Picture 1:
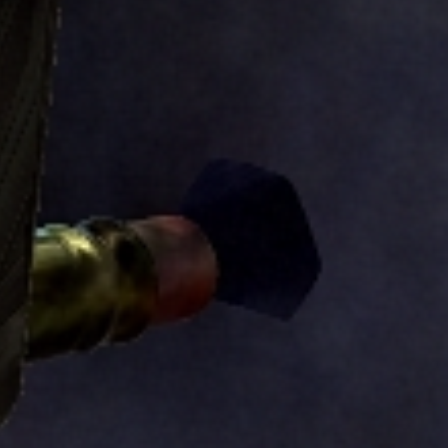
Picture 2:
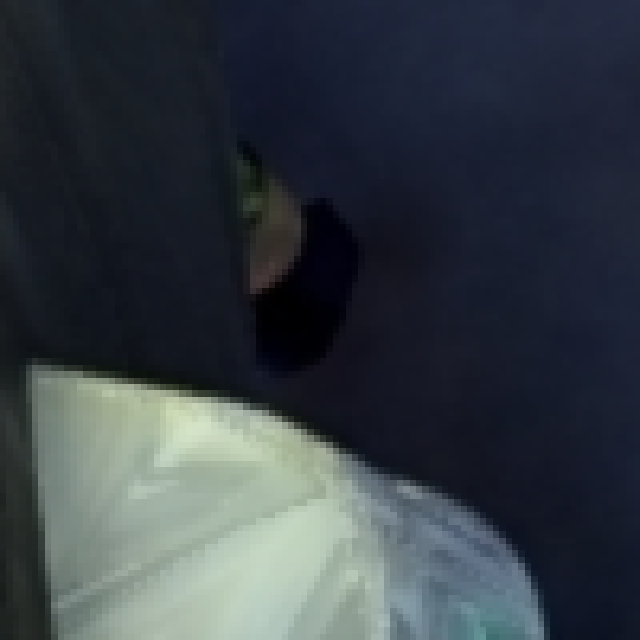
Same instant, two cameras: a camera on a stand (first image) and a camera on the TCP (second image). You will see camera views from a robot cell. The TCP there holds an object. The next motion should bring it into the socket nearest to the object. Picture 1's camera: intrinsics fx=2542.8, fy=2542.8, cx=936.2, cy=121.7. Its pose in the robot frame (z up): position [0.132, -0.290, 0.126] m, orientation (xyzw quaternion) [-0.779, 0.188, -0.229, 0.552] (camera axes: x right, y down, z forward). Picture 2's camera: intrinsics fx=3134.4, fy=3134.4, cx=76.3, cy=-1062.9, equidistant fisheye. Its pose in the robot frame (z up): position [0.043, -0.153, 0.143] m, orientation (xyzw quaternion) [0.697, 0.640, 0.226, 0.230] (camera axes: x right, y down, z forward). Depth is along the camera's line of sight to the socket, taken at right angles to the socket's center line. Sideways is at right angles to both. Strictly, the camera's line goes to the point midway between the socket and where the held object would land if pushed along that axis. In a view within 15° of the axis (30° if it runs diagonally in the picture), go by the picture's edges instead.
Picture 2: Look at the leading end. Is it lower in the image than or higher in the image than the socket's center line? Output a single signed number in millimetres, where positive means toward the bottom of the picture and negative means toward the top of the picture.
-1
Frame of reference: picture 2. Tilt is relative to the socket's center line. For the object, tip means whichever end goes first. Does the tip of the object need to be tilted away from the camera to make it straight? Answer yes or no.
no
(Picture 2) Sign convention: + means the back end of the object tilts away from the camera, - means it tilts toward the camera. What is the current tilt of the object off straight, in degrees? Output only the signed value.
-10
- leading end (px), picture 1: (185, 266)
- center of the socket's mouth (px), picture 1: (245, 245)
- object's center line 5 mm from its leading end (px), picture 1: (119, 280)
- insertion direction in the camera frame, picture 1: [0.36, -0.22, 0.91]
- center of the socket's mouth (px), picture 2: (274, 287)
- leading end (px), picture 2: (251, 242)
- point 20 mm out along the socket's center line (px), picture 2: (9, 139)
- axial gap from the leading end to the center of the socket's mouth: 4 mm
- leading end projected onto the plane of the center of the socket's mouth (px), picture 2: (297, 267)
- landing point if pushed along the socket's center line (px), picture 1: (224, 249)
